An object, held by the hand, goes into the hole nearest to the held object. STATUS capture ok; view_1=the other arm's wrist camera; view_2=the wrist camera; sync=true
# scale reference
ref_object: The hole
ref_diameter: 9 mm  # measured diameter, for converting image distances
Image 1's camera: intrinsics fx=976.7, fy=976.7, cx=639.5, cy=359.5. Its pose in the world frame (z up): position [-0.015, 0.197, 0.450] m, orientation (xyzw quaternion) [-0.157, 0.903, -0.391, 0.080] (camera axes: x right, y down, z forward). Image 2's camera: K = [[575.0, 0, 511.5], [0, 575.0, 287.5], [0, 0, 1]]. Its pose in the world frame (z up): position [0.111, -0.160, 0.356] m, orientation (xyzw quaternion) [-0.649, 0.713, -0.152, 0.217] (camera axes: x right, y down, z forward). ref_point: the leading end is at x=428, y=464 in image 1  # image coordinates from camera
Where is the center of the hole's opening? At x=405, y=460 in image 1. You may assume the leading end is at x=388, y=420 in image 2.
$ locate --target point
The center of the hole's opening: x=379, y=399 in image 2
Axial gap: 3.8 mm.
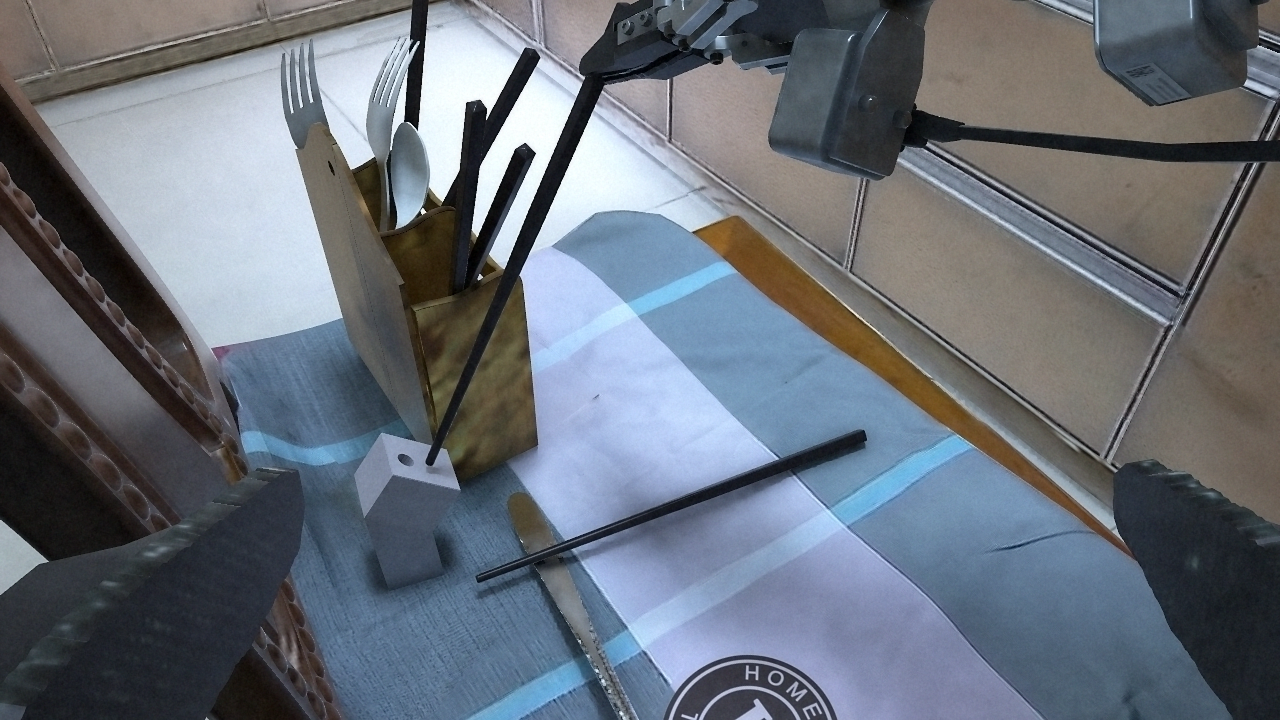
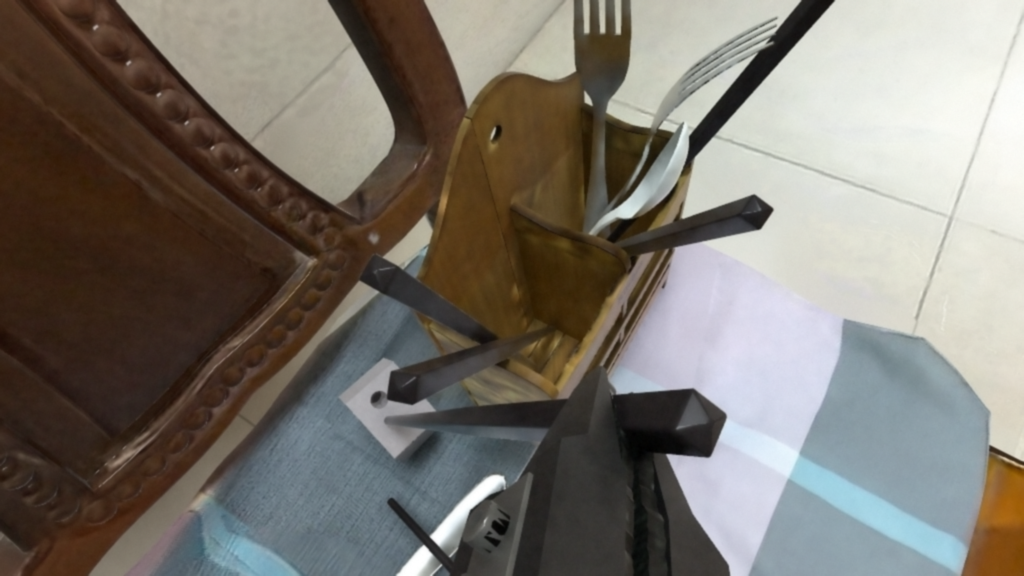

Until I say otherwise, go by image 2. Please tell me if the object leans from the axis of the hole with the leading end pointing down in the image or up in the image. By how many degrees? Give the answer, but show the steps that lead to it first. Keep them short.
Leading end at x=388, y=420
50 mm back along its center line: x=407, y=420
If it were straight, that would be at x=410, y=439
The difference has a component of 18.8 px up in the image
At about 2.34 px/mm, that's 18.8 / 2.34 = 8.0 mm
Its rear end leans asin(8.0 / 50) = 9° that way, so its leading end points down in the image
Answer: 9° down

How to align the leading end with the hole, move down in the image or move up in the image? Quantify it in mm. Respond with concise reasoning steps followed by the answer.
Leading end at x=388, y=420, hole at x=379, y=399
Gap along the axis ≈ 3.8 mm
Pushed straight in, it lands at x=386, y=419
Its miss has a component of 20.0 px down in the image
Scale that way ≈ 1.95 px/mm
Offset = 20.0 / 1.95 = 10.3 mm
Answer: 10.3 mm up

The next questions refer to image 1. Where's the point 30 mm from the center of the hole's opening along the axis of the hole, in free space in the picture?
x=435, y=416

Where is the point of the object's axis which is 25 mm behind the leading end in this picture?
x=446, y=423

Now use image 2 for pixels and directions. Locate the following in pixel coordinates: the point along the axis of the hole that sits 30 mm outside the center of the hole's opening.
x=390, y=408

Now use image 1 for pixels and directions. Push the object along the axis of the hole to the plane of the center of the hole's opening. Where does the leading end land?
x=425, y=469
